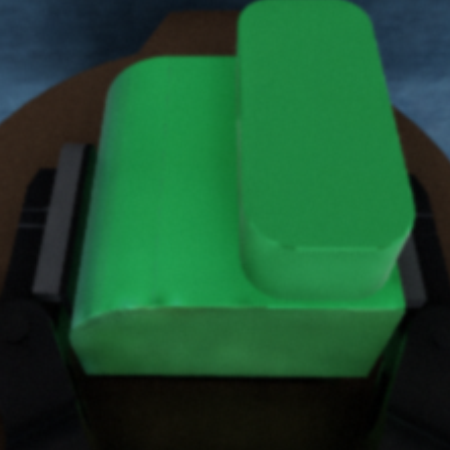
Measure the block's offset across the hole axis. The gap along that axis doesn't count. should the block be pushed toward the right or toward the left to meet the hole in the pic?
toward the left
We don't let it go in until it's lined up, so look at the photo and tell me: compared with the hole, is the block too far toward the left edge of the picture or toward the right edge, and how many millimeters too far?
Toward the right edge, 5 mm
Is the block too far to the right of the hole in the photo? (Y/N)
Y
